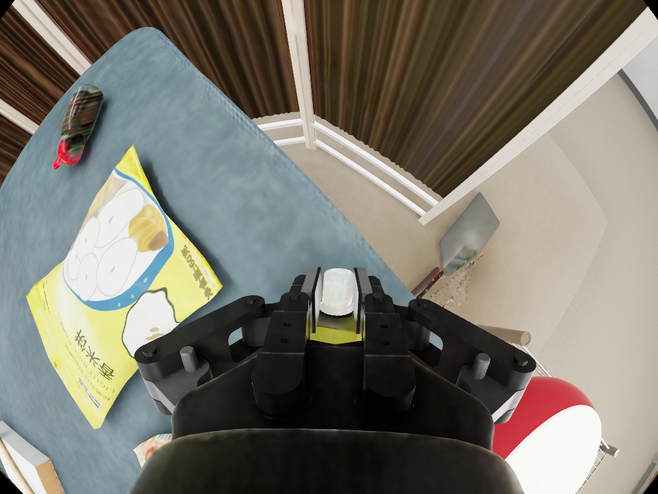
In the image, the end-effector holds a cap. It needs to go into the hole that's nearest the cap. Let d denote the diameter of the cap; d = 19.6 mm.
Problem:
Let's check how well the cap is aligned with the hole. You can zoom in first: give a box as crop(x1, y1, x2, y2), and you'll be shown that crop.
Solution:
crop(270, 240, 370, 340)
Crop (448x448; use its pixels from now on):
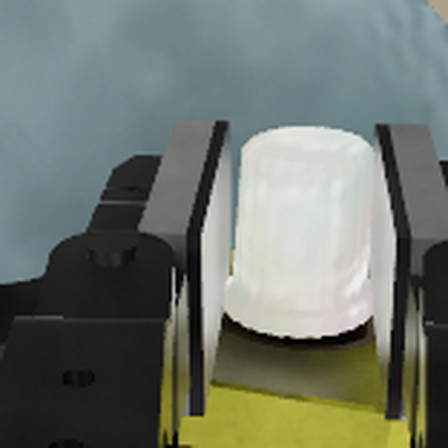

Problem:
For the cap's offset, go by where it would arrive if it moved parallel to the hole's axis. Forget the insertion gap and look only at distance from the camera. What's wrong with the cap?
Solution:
Too close to the camera.

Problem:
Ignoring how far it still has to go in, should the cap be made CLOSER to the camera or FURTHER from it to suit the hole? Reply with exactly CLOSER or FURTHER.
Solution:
FURTHER

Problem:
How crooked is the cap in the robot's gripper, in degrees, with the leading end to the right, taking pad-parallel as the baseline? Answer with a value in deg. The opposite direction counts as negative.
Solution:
0

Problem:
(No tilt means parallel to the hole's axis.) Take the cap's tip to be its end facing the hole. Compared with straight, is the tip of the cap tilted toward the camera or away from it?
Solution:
The tip is tilted 5° away from the camera.
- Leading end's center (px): [298, 308]
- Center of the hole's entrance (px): [294, 317]
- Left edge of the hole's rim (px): [215, 306]
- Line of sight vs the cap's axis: 66°
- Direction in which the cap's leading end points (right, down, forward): [-0.02, 0.98, 0.19]
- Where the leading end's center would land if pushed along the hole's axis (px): [295, 336]
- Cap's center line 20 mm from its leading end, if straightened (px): [318, 159]
